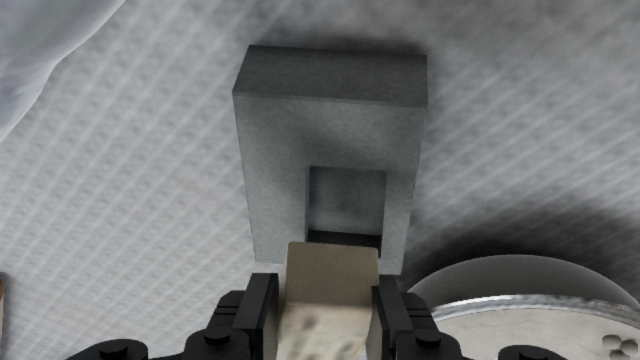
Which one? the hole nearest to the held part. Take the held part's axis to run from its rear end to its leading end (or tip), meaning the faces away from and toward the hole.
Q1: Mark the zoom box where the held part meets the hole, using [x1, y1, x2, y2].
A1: [160, 20, 500, 360]
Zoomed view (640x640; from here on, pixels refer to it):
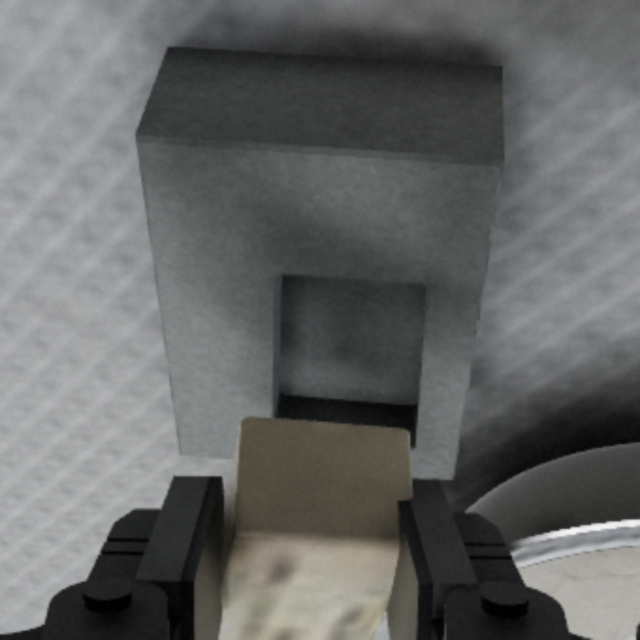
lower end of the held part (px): (305, 490)
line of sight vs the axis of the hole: 48.7 degrees
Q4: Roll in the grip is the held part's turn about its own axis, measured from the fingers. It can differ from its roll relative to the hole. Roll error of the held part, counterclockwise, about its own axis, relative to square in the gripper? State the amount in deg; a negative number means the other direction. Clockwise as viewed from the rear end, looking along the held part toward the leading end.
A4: -7.2
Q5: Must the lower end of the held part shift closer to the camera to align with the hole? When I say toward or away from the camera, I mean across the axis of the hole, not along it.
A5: no
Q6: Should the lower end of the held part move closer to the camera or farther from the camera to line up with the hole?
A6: farther
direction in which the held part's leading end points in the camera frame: [0.02, -0.80, 0.60]
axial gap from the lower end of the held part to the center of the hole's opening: 28.0 mm
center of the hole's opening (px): (345, 367)
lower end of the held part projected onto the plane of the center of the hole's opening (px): (323, 354)
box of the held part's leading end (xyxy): [211, 411, 417, 553]
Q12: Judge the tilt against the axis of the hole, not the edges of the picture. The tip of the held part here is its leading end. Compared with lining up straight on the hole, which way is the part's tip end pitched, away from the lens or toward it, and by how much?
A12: Toward the lens, 7.5°
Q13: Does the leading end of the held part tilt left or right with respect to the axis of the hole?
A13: left
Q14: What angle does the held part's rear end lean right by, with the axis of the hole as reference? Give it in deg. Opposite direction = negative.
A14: 5.8
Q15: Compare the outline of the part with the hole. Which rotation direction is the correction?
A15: Counterclockwise
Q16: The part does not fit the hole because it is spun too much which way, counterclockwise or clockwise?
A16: clockwise
